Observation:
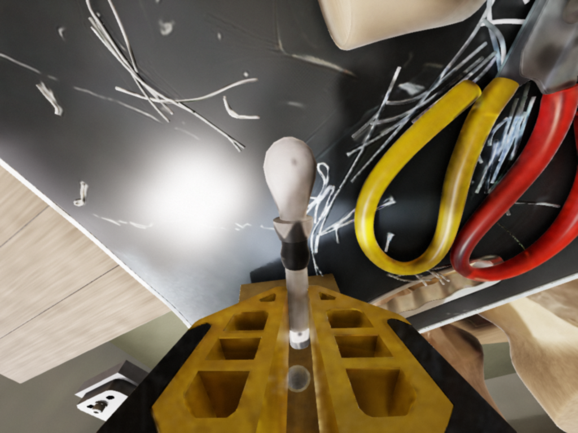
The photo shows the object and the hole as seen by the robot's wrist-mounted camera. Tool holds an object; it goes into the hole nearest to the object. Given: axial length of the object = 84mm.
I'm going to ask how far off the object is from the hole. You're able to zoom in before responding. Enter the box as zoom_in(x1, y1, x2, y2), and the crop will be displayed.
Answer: zoom_in(240, 280, 390, 430)
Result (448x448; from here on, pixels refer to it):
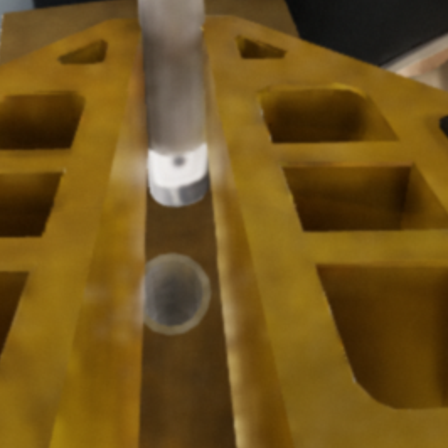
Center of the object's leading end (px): (180, 194)
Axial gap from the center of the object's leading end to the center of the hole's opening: 19.5 mm
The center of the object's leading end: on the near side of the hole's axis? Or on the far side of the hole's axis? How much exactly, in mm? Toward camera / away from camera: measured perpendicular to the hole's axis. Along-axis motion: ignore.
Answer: Far side, 2.8 mm
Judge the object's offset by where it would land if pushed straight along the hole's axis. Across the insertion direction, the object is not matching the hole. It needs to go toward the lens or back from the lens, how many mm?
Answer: Toward the lens, 2.8 mm.
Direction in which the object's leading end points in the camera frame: [0.05, 0.96, 0.28]
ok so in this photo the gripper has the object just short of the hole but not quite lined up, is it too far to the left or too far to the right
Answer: too far to the right
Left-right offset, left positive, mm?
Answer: -2.4 mm
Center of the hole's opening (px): (171, 292)
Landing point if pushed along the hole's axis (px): (185, 271)
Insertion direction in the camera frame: [0.06, 0.88, 0.46]
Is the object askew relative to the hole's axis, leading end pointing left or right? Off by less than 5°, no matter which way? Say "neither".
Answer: neither
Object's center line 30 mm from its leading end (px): (171, 12)
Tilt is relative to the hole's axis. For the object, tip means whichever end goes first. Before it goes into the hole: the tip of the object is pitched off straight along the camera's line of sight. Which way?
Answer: Toward the lens
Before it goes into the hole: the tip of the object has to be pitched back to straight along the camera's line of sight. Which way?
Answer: Away from the lens
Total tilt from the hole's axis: 11°
